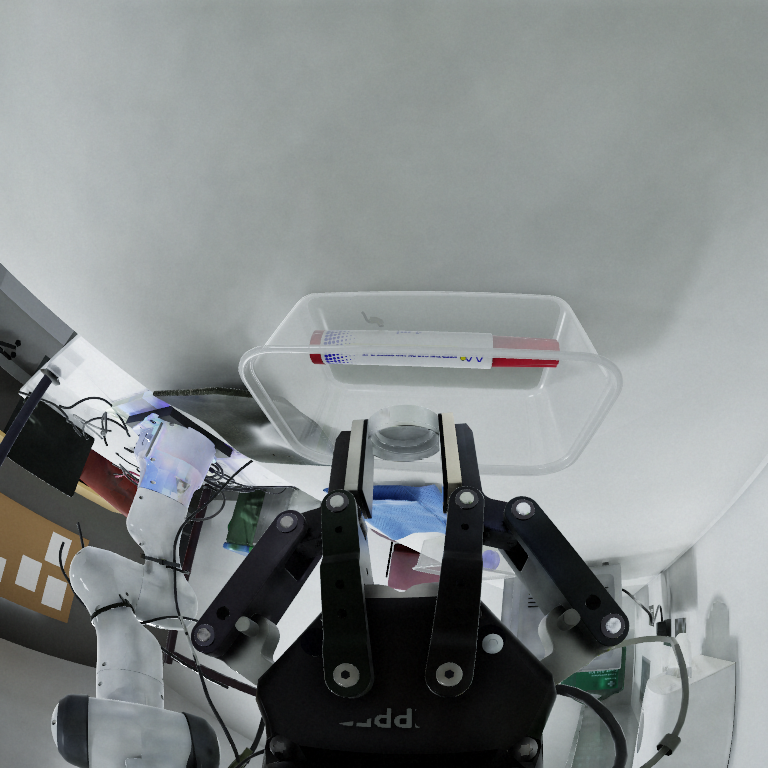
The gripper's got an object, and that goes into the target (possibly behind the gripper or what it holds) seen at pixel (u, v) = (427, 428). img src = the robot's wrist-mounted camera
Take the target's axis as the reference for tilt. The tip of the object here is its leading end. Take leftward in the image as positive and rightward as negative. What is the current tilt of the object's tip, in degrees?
7°
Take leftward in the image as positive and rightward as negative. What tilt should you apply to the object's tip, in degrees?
-7°
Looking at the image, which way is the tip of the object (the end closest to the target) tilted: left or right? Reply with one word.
left
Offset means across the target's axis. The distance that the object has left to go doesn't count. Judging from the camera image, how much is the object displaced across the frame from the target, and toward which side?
11 mm toward the left
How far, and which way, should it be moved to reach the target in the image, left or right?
11 mm right
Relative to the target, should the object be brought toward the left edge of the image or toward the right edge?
It should be brought toward the right edge.
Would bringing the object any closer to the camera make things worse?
Yes
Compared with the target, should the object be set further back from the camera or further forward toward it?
Further back
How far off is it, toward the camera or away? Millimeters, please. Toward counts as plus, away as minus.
+22 mm
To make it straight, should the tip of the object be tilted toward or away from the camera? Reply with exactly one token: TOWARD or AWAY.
TOWARD
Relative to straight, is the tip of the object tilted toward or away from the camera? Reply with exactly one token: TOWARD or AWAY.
AWAY
